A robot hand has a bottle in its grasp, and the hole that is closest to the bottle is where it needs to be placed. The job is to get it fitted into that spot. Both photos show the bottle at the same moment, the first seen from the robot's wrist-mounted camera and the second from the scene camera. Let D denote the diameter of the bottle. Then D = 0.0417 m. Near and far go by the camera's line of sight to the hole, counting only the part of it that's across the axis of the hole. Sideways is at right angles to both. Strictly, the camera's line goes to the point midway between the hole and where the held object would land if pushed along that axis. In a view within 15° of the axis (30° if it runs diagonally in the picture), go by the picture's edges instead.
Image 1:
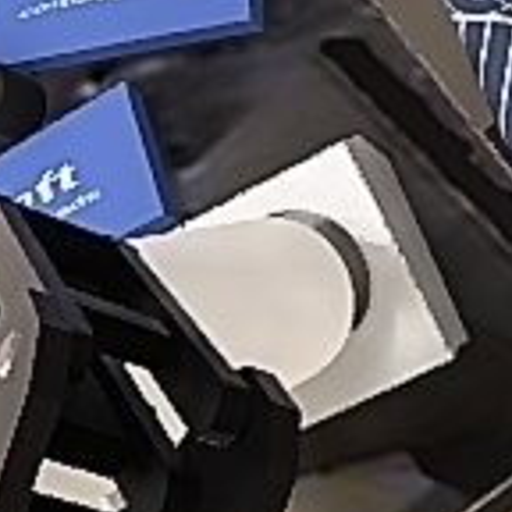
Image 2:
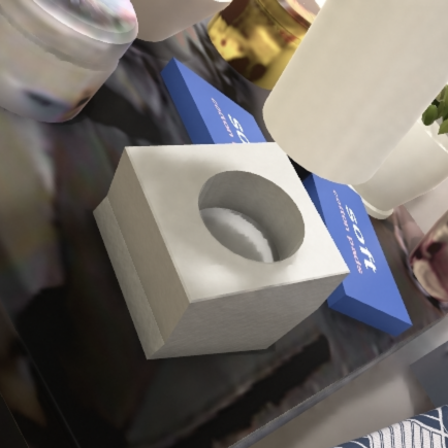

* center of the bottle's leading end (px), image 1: [272, 301]
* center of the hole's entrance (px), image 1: [296, 284]
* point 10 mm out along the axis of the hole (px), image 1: [289, 290]
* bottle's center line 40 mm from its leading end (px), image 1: [217, 321]
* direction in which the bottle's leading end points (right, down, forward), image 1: [0.37, -0.10, 0.92]
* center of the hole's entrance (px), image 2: [253, 214]
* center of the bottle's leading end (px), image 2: [320, 137]
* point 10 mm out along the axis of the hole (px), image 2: [263, 198]
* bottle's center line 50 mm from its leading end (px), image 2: [411, 7]
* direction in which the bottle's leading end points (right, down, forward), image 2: [-0.49, 0.62, 0.61]
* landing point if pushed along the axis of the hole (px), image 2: [262, 224]
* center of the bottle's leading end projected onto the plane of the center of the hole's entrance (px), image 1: [308, 271]

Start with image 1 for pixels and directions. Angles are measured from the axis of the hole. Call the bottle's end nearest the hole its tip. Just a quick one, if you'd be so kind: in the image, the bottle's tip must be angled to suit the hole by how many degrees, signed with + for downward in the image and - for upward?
-3°

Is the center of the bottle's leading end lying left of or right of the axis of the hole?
right

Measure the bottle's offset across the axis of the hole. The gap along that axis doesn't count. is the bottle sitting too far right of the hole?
yes

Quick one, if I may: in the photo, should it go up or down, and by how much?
Down, 4.0 mm

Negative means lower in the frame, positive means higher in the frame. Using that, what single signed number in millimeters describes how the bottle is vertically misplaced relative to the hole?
+4.0 mm

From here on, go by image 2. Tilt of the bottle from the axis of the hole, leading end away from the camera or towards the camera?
towards

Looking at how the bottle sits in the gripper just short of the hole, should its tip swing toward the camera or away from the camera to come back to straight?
Its tip should swing 6° away from the camera.

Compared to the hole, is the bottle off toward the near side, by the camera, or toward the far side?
Toward the near side, 1.9 mm.

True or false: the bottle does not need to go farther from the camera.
False

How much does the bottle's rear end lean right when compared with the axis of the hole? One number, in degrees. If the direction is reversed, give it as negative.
1
